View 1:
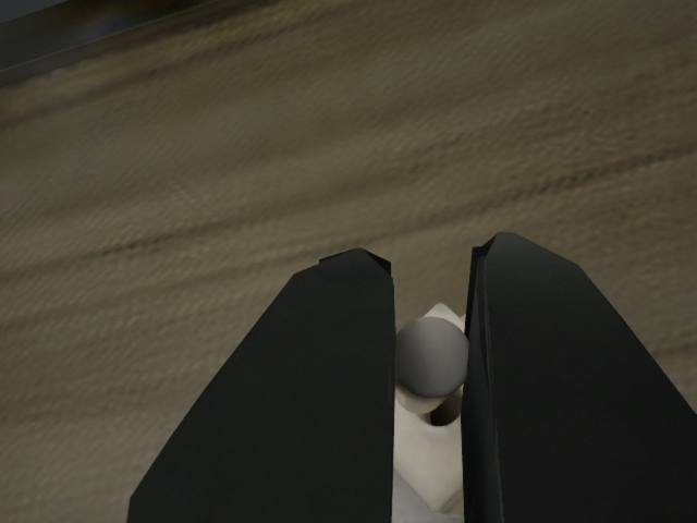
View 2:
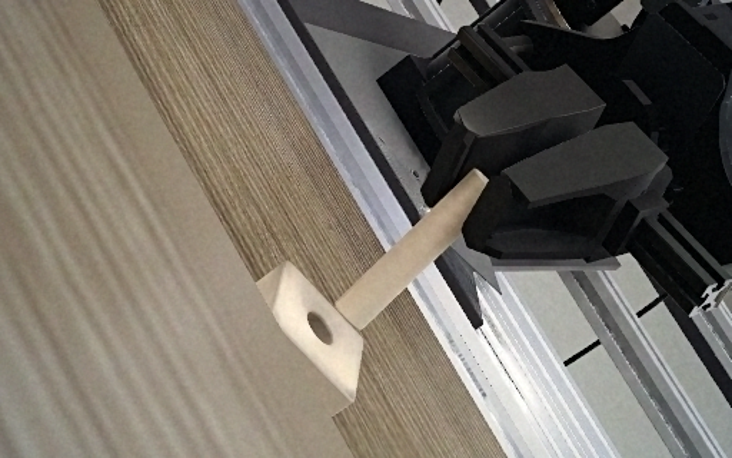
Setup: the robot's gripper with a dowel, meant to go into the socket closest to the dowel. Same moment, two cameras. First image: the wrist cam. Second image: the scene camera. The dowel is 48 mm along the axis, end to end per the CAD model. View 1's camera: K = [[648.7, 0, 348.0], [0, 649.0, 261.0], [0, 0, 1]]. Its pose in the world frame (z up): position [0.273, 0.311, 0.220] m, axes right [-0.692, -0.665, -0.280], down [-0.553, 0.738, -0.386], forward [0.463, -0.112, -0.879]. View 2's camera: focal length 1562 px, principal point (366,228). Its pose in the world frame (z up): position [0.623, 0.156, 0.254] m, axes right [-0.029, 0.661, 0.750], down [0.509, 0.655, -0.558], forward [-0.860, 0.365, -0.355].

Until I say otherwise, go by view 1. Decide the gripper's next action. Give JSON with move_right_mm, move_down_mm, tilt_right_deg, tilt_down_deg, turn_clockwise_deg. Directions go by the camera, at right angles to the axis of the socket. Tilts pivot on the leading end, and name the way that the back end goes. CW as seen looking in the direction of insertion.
{"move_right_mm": 2.1, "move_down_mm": 0.9, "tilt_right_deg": -12, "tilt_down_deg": -8, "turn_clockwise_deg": 0}

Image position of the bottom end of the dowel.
(419,387)

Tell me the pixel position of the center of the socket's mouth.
(438,401)

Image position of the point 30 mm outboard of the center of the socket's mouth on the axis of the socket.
(406,362)

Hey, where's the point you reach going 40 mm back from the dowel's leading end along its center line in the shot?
(427,363)

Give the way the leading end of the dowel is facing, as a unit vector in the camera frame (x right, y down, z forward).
[0.08, 0.26, 0.96]

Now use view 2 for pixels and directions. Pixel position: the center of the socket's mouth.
(321,327)

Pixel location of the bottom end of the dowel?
(347,317)

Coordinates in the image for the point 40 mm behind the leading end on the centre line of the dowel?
(465,203)

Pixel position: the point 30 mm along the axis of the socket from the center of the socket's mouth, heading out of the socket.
(413,260)

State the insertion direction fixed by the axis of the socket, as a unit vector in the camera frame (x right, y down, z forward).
[-0.75, 0.56, 0.36]

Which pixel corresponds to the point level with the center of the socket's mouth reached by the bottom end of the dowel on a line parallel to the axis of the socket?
(322,334)

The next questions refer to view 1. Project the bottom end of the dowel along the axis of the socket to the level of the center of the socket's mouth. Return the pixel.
(426,396)

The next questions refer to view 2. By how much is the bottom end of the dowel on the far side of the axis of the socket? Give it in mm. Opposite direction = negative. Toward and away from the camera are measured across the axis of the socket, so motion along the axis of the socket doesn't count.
-1.6

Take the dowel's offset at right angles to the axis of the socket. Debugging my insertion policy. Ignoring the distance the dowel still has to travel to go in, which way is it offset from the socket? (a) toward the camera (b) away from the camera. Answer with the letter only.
a

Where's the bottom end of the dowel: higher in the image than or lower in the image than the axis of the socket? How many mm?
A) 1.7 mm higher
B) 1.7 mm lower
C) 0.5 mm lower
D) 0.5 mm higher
B

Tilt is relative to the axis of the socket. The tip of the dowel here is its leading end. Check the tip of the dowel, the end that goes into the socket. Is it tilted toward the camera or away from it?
Toward the camera
